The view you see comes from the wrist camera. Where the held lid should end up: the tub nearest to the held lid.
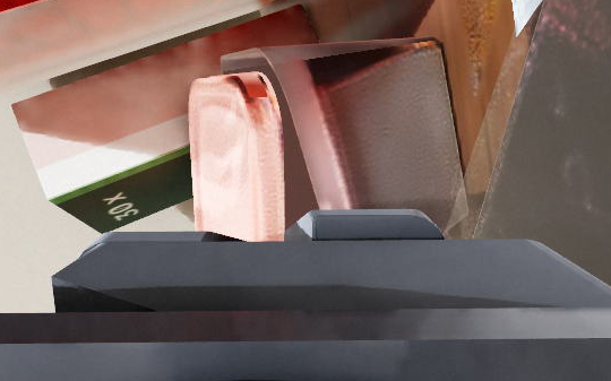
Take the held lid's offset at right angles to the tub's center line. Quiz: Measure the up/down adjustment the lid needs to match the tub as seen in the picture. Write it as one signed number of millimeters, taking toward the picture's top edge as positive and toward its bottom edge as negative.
+7.1 mm
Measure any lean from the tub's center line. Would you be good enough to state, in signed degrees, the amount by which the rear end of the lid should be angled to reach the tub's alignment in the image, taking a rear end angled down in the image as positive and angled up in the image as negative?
+16°
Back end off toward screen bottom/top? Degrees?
Toward screen top, 16°
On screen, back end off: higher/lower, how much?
Higher, 16°
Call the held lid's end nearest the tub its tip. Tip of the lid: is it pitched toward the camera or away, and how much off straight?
Away, 10°
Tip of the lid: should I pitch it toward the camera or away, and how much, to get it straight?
Toward, 10°
